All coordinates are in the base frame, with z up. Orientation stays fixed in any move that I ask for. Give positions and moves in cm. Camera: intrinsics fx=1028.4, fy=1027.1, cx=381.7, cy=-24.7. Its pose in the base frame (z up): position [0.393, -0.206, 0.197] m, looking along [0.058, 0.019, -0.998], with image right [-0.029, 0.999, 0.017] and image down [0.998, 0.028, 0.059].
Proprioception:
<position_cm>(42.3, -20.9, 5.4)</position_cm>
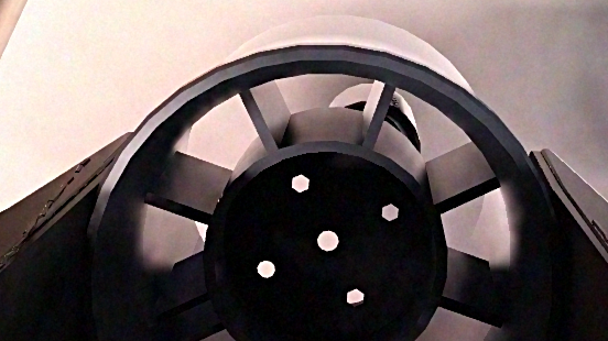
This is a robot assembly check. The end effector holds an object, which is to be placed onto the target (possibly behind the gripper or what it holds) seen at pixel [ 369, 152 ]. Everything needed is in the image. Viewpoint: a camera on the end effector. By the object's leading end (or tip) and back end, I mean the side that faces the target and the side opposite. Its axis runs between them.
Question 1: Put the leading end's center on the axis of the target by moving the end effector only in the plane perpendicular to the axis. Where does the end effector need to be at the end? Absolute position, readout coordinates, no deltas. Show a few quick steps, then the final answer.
Now at (42.3, -20.9, 5.4)
Move by (-0.1, 0.6, 0.0)
x: 42.3 - 0.1 = 42.2
y: -20.9 + 0.6 = -20.3
z: 5.4 + 0.0 = 5.4
Answer: (42.2, -20.3, 5.4)
